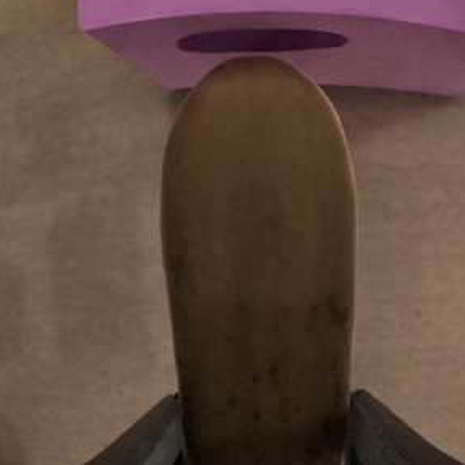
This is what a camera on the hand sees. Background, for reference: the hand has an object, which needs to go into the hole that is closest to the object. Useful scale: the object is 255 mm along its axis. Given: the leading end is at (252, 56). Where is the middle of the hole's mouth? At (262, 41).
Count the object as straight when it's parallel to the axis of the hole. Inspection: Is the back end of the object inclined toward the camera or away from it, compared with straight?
The back end is inclined 3.4° toward the camera.
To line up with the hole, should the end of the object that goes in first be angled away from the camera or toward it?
toward
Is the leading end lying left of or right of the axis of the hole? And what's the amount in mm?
left, 2.0 mm
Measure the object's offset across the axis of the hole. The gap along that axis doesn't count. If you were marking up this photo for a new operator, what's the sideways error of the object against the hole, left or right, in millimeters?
Left, 2.0 mm
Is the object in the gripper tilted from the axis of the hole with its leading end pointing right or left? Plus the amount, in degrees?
left, 0.4 degrees
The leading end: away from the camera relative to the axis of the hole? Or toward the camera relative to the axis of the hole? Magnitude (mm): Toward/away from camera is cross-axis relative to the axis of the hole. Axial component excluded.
toward, 1.9 mm
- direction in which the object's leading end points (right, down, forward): [-0.04, -0.93, -0.36]
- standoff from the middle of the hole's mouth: 3.4 mm
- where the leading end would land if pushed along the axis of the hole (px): (251, 39)
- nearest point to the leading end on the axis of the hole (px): (262, 57)
